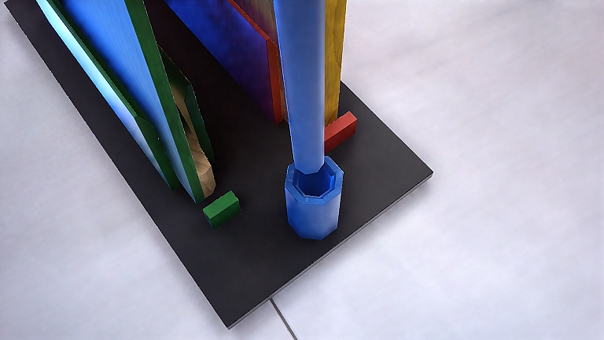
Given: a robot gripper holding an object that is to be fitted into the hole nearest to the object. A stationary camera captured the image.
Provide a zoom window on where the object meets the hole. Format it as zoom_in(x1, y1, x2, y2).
zoom_in(240, 90, 380, 230)
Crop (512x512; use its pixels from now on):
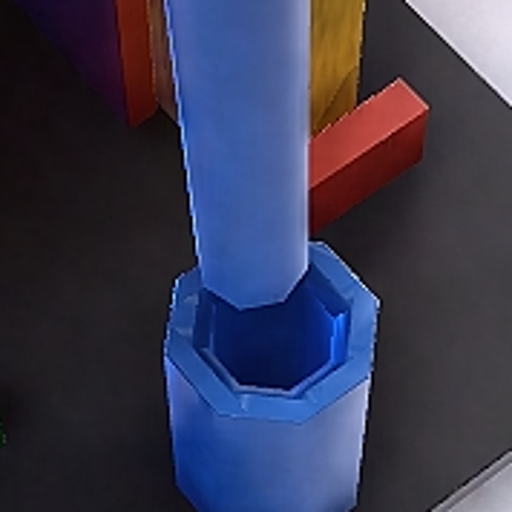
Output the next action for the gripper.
Tilt the object's upper end 6.3 deg away from the viewer, pivoting on its bottom. Shift the object 2 mm to the right and 3 mm toward the viewer. Then slide it straight in.
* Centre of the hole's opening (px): (271,325)
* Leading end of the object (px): (252,270)
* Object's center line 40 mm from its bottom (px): (238,42)
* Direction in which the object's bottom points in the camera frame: [0.04, 0.37, 0.93]
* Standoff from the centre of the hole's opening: 4 mm
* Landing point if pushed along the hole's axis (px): (253,290)
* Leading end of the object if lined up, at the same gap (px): (272,306)
